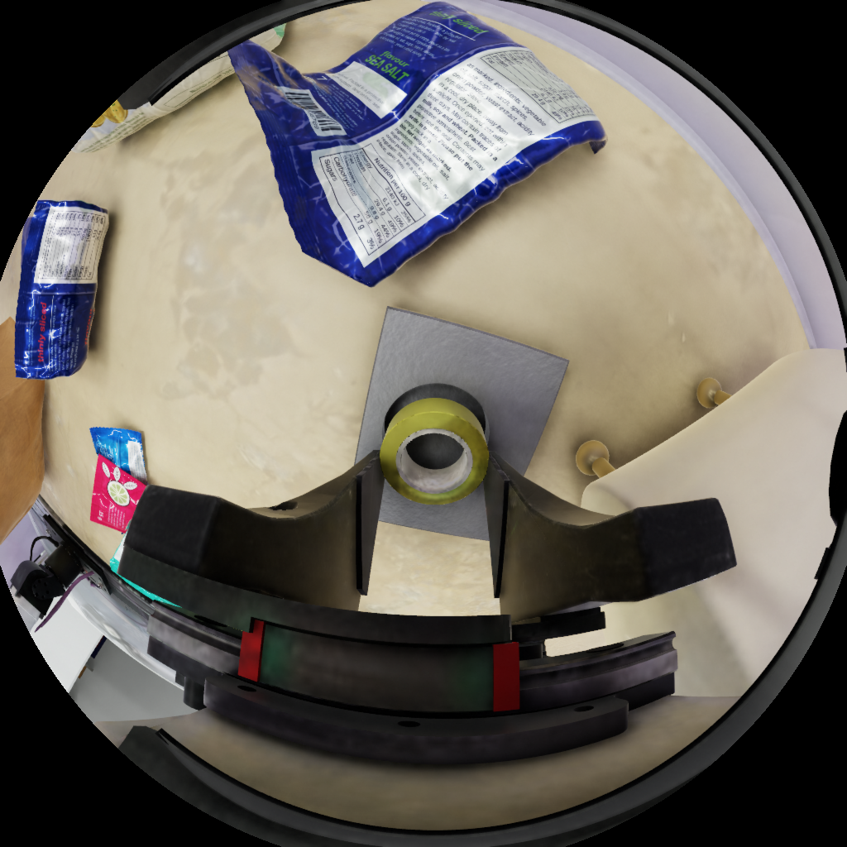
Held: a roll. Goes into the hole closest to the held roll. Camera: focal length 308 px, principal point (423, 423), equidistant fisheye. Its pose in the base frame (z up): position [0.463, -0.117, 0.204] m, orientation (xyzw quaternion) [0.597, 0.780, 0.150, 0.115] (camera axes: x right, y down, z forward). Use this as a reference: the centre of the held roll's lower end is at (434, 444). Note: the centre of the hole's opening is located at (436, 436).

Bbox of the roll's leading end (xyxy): [385, 397, 484, 484]
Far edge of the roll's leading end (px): (438, 484)
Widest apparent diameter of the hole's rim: 107 px
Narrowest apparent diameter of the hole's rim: 98 px
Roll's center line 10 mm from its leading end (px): (434, 455)
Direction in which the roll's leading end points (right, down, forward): [0.05, -0.42, 0.91]
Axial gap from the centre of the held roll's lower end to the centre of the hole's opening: 2.7 mm
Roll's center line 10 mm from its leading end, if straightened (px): (435, 454)
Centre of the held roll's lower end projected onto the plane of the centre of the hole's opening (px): (434, 442)

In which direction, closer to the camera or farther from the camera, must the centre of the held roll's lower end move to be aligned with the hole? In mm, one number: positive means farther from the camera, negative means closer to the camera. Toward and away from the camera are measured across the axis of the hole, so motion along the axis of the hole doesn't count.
-3.3

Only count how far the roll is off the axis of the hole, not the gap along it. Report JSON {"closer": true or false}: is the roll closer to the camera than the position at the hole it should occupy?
{"closer": false}

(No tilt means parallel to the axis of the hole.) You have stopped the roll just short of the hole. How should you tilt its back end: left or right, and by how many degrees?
Right, 3°

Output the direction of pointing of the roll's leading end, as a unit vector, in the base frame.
[-0.06, 0.04, -1.00]

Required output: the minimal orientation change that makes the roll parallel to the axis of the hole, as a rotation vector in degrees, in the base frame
[-2, -4, 0]

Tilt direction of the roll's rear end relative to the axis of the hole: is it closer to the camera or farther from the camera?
Farther

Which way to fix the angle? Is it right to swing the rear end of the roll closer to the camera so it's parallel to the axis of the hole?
Yes

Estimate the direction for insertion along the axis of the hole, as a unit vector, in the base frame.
[0.00, 0.00, -1.00]

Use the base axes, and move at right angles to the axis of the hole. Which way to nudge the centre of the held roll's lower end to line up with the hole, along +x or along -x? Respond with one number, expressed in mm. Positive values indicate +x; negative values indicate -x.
-3.4
